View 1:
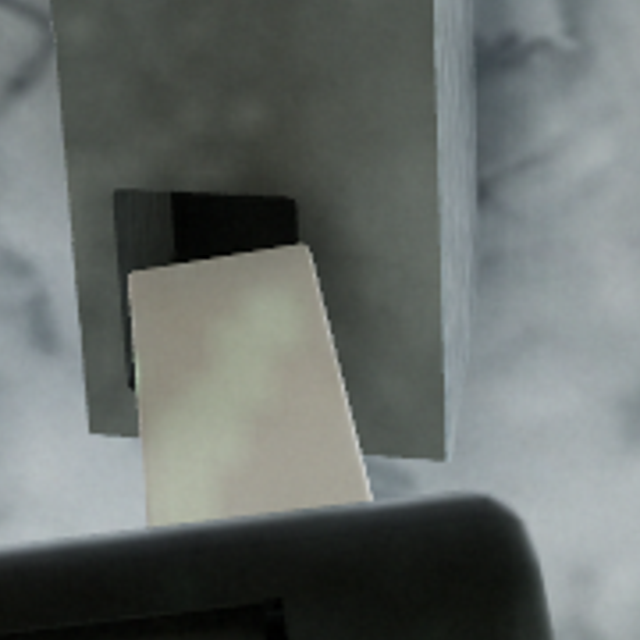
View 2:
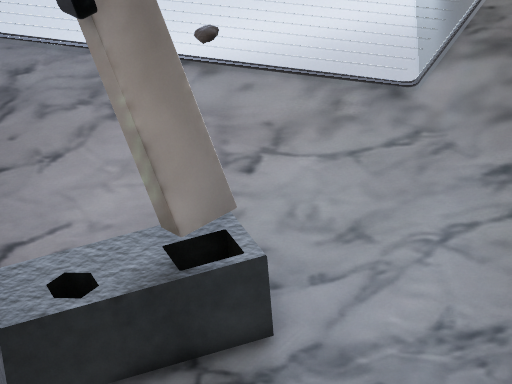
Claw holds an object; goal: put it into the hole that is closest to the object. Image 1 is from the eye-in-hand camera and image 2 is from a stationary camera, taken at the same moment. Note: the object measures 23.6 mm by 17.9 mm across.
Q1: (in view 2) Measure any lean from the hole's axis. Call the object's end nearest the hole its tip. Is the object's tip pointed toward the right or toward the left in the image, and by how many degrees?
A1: Toward the right, 15°

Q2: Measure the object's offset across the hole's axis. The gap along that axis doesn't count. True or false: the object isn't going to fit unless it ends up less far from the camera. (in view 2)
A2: True

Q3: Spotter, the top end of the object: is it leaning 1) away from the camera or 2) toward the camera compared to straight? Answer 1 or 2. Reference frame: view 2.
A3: 1

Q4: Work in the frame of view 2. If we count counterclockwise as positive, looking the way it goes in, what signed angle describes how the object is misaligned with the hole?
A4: 7°
